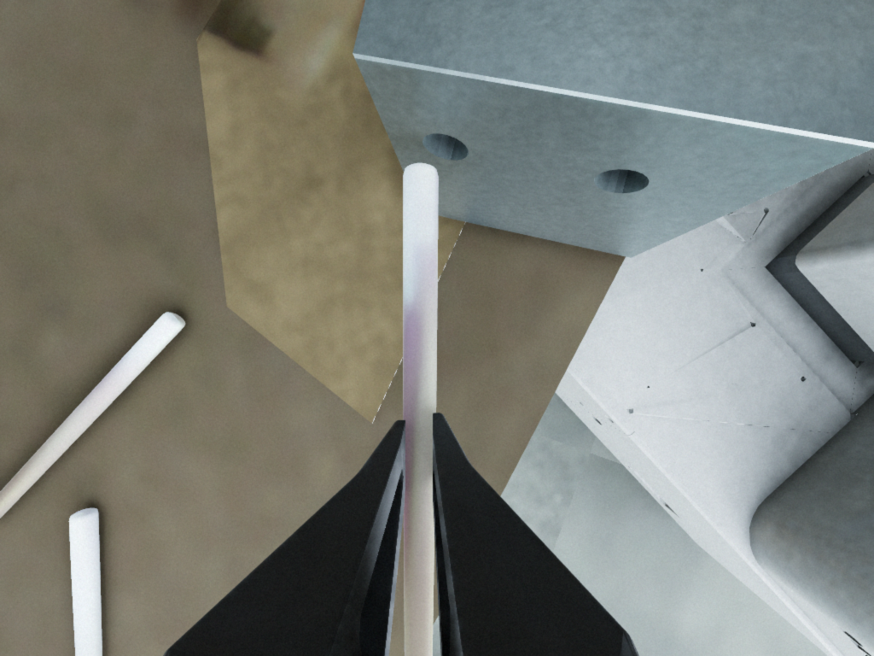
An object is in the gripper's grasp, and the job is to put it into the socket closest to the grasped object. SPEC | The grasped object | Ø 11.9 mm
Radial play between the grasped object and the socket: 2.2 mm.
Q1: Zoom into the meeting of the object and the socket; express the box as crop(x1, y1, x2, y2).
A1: crop(300, 10, 570, 280)
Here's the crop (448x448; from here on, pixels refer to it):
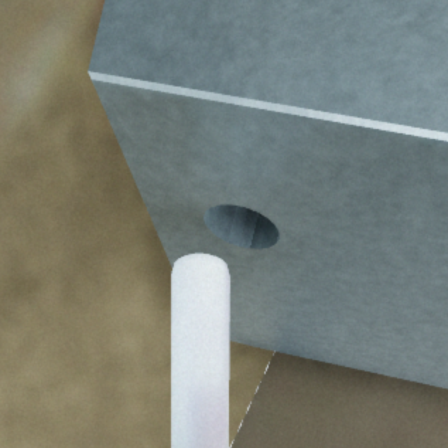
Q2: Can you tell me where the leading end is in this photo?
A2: [200, 263]
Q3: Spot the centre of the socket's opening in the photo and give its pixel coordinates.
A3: [241, 228]
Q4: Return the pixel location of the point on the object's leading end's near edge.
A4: [202, 249]
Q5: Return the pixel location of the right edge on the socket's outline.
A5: [278, 240]
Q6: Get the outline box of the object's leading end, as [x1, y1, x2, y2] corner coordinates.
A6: [172, 249, 228, 277]
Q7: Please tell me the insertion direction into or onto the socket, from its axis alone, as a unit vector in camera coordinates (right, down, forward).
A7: [0.24, -0.97, -0.02]
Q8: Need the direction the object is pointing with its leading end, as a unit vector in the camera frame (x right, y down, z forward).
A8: [0.00, -1.00, 0.04]
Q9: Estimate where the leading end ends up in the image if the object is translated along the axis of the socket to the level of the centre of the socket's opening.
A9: [212, 214]
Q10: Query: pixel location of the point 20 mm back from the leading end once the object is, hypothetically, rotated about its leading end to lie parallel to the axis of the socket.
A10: [177, 359]
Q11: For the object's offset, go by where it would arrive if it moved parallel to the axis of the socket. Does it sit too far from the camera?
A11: No.
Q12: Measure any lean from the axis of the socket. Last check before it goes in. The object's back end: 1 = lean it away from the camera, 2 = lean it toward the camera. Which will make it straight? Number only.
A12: 1
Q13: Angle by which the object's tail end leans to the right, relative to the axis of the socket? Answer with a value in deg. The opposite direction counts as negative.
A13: 13
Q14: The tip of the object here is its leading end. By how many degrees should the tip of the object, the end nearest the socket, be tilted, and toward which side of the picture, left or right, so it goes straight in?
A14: 13° to the right
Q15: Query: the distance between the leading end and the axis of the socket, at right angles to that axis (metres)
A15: 0.007
